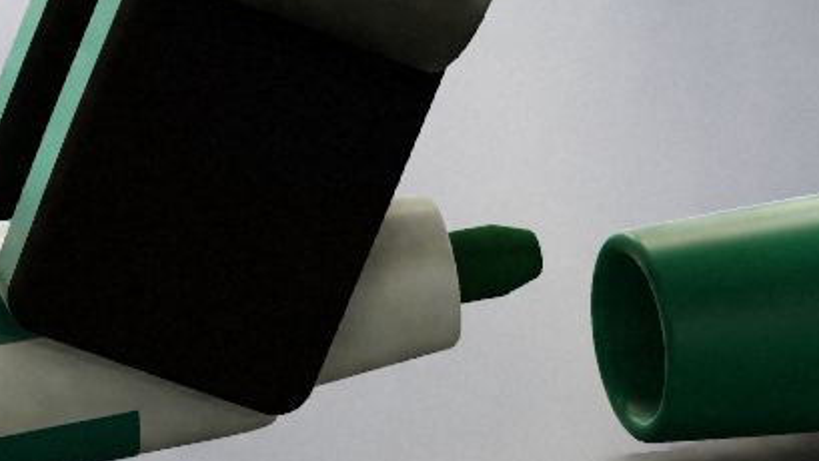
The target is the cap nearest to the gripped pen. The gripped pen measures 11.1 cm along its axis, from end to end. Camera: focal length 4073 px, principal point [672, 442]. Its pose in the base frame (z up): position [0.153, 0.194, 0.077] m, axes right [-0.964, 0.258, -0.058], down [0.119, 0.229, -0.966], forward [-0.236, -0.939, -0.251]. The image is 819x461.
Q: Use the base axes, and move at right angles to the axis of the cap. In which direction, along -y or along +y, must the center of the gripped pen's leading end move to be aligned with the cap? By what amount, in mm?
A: 4.7 mm -y

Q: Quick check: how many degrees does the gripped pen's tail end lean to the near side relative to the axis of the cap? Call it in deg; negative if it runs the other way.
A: -7

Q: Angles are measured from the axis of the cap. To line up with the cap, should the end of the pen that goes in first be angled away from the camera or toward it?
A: away

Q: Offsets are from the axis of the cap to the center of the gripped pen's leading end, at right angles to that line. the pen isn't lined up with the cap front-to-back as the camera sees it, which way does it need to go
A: back, away from the camera

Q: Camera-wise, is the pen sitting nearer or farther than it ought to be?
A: nearer

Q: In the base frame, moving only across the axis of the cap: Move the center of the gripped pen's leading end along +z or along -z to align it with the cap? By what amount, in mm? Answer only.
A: 8.3 mm -z

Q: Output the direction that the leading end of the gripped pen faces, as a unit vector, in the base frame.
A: [-1.00, -0.01, 0.07]

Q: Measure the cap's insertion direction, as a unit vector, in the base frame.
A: [-0.99, -0.12, 0.00]

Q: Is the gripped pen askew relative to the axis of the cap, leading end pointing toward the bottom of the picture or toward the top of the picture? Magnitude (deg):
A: 2 deg up

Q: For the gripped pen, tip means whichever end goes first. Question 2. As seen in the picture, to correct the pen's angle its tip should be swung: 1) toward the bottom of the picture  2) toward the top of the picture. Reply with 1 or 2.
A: 1

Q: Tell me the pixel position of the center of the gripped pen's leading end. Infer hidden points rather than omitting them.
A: [538, 252]

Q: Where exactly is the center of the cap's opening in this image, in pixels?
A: [630, 337]

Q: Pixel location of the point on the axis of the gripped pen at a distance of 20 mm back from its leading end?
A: [264, 303]

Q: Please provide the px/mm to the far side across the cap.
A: 4.7

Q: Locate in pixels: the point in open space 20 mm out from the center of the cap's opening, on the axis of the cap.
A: [371, 375]

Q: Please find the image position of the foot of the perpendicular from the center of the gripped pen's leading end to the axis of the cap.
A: [523, 353]

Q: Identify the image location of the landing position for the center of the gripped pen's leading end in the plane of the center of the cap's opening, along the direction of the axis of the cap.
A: [647, 237]
